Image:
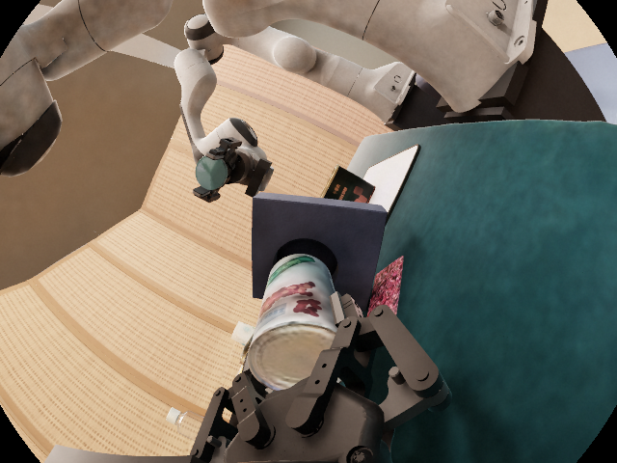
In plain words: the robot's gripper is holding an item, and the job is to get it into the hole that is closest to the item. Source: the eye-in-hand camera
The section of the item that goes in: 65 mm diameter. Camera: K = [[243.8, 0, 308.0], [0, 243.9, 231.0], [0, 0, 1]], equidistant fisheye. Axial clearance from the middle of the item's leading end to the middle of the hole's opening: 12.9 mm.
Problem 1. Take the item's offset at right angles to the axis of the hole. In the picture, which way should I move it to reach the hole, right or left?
right
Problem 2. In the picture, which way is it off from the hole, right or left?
left
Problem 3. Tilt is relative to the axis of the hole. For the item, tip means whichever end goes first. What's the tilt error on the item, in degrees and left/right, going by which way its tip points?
6° left
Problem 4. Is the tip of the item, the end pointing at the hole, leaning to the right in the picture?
No
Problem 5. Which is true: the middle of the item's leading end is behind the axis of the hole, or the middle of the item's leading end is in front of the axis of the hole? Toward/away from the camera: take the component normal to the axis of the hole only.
behind
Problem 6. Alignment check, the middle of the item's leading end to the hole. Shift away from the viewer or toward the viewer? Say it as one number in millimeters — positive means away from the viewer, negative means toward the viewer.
-10
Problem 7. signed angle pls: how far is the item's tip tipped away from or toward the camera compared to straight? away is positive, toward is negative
+6°
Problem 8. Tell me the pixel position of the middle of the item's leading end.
[300, 283]
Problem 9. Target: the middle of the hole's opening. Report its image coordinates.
[305, 269]
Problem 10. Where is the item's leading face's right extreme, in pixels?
[330, 288]
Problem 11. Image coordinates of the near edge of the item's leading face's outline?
[305, 254]
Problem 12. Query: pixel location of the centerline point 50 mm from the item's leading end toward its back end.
[300, 309]
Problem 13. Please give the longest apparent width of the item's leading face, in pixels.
63 px
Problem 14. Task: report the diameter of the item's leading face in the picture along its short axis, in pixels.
56 px
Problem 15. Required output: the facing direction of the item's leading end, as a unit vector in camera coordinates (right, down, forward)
[-0.03, -0.25, 0.97]
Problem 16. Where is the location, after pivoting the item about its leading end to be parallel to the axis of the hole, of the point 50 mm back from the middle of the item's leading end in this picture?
[293, 314]
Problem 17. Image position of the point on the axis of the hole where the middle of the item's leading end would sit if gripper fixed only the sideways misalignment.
[303, 275]
